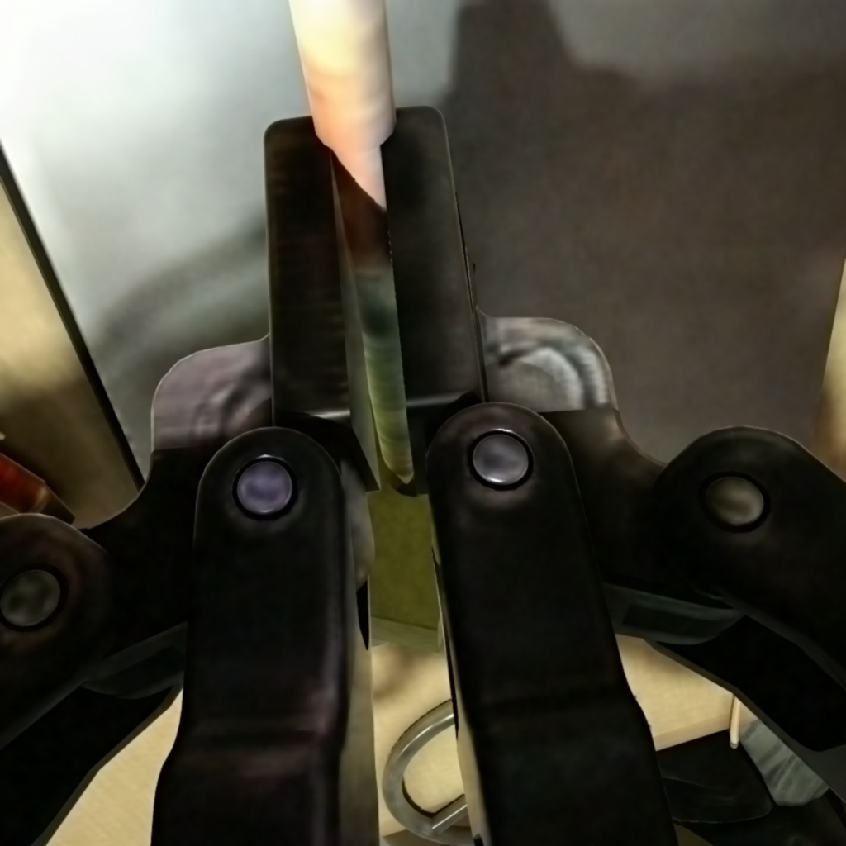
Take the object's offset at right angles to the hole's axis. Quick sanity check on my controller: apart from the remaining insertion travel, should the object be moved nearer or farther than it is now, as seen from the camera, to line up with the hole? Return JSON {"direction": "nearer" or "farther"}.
{"direction": "farther"}

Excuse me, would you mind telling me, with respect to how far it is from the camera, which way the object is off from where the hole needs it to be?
Too near the camera

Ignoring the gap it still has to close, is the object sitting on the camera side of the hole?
Yes

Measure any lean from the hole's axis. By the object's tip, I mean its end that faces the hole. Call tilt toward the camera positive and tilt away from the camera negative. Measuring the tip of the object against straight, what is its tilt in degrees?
+3°

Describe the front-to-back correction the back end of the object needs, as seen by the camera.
Leaning toward the camera

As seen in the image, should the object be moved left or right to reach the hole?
Right
